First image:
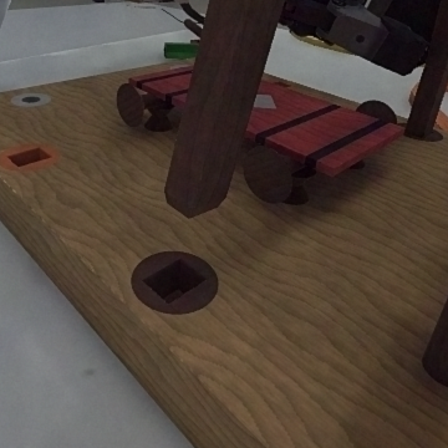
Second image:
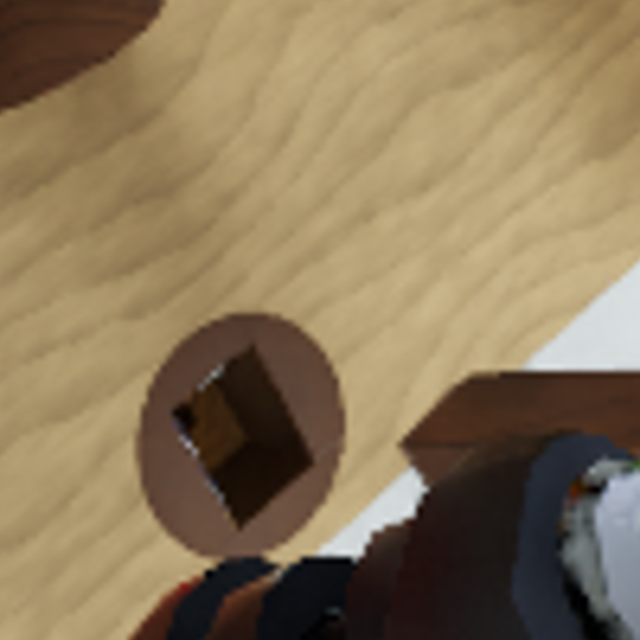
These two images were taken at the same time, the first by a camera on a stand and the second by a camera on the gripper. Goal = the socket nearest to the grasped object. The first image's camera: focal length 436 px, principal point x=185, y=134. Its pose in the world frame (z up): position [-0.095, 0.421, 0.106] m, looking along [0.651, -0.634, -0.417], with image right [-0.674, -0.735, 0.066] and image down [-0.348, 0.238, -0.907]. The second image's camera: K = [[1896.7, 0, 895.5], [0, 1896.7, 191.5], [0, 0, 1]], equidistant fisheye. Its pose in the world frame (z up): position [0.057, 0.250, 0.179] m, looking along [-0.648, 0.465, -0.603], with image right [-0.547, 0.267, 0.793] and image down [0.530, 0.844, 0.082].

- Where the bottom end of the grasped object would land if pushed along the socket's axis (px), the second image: x=279, y=412
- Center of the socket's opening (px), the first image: x=174, y=280

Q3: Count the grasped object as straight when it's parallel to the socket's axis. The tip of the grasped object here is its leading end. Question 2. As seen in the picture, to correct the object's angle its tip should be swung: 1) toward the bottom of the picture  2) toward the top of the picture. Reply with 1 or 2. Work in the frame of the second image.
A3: 2
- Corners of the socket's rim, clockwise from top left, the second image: x=174, y=412, x=252, y=348, x=311, y=461, x=237, y=525
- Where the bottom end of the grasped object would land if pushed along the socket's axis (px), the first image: x=185, y=290
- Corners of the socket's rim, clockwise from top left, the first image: x=143, y=280, x=180, y=259, x=205, y=279, x=168, y=303

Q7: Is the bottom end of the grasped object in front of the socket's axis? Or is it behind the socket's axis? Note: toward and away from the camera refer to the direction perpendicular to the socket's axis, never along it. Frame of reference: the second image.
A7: Behind

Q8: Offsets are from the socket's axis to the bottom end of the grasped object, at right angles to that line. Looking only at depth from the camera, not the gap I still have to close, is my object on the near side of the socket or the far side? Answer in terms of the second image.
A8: It's on the far side.
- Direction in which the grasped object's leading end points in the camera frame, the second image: [-0.77, 0.09, 0.63]

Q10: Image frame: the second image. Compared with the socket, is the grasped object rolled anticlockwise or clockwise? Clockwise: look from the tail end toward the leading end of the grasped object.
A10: Anticlockwise

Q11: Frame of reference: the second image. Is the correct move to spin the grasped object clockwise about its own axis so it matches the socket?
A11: Yes

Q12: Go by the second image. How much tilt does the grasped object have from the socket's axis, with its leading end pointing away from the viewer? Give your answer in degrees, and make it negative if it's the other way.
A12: 5

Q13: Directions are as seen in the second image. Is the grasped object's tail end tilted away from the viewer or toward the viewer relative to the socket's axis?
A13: Toward
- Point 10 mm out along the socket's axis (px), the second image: x=295, y=454
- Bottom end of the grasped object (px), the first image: x=192, y=205
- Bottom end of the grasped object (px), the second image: x=455, y=464
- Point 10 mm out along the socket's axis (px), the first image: x=176, y=255
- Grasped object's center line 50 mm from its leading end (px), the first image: x=239, y=29
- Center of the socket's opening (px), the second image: x=244, y=437
